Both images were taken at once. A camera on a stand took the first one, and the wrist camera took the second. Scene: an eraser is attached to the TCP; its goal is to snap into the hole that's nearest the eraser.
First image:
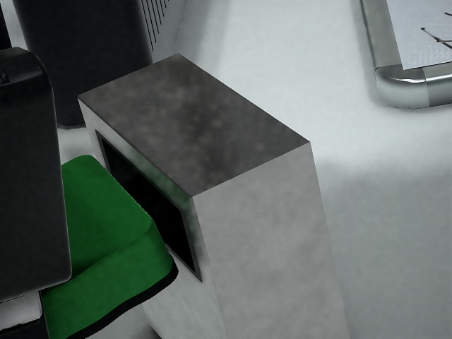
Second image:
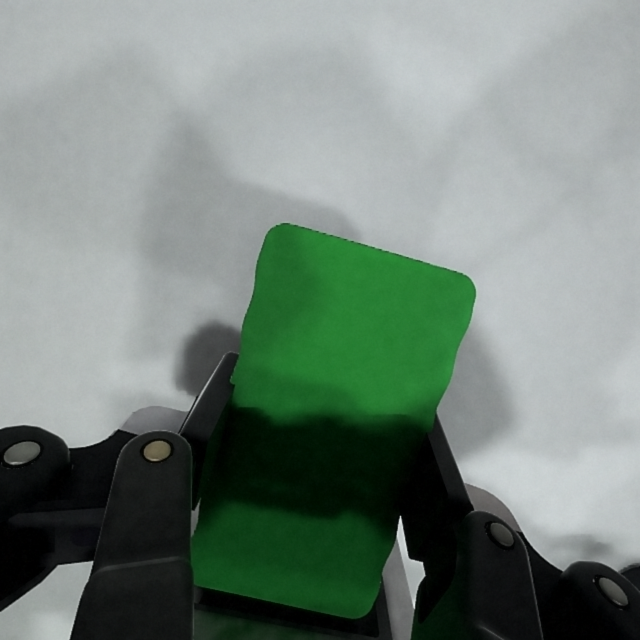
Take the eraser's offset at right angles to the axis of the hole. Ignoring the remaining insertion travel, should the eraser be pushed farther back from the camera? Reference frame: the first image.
Yes.

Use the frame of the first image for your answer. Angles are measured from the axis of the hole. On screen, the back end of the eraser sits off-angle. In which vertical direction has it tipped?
Down

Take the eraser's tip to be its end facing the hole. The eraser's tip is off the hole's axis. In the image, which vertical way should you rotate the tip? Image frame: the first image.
Down

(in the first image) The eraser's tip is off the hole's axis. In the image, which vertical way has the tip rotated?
Up

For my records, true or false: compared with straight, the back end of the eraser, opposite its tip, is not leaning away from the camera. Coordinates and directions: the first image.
False

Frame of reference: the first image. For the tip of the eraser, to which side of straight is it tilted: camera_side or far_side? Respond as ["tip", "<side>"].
["tip", "camera_side"]
